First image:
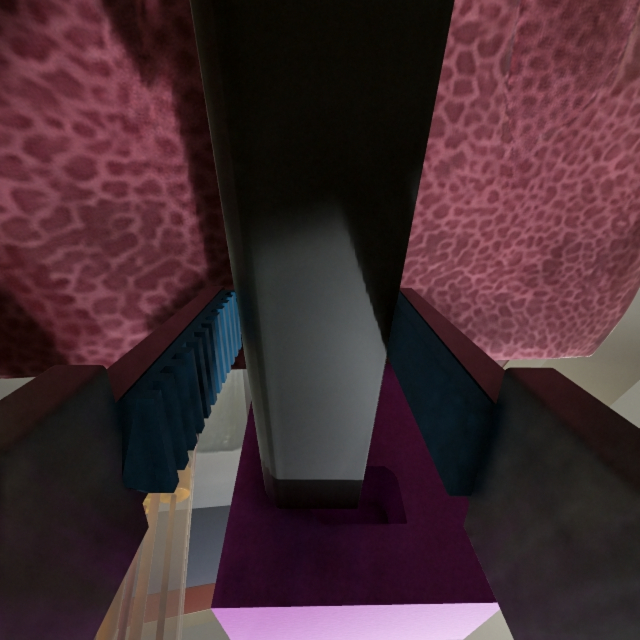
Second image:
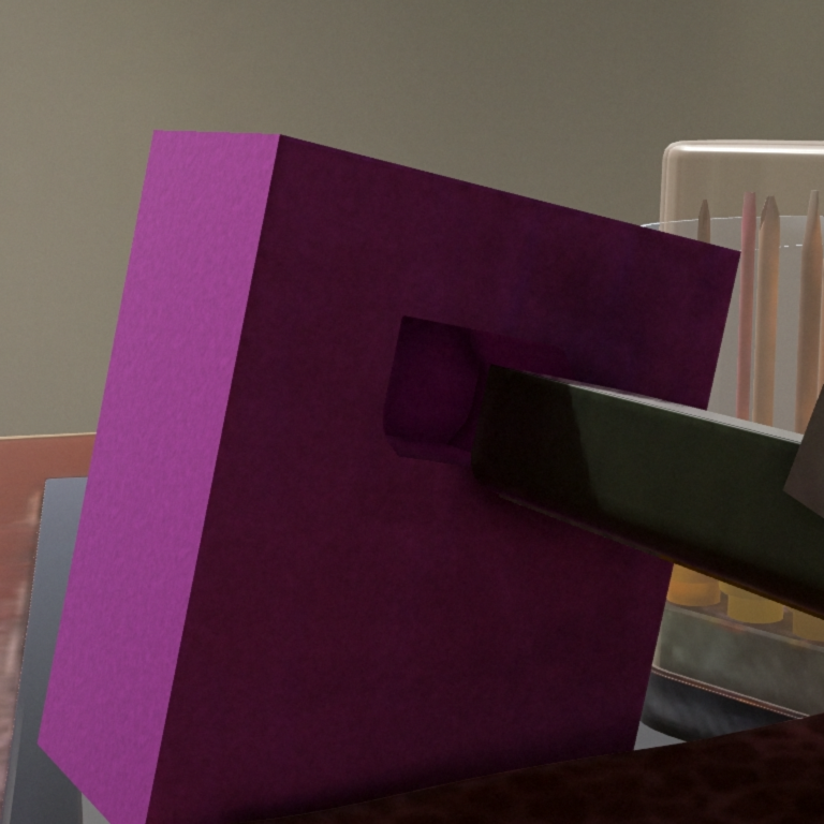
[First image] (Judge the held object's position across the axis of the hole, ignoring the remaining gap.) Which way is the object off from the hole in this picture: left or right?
left
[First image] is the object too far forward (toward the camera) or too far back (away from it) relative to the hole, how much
too far back, 2.5 mm
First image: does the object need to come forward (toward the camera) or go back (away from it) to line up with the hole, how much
forward, 2.5 mm
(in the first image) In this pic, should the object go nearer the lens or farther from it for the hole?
Nearer
